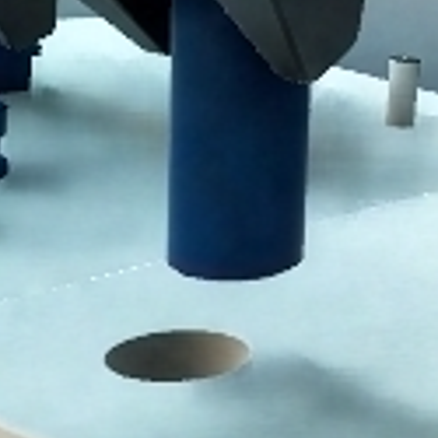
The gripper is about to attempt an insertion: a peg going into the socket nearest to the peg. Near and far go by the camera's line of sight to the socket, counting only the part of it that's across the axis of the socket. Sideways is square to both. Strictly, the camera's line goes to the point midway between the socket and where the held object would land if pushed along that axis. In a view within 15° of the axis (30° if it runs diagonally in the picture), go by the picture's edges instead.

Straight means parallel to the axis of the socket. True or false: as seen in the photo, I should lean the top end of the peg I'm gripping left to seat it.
False
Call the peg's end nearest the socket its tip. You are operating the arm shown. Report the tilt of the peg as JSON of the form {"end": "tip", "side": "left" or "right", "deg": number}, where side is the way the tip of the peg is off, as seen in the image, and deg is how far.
{"end": "tip", "side": "right", "deg": 2}
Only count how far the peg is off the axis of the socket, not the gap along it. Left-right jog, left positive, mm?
5.9 mm
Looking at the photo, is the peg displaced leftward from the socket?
No
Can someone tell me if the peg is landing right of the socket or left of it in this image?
It's landing right of it.
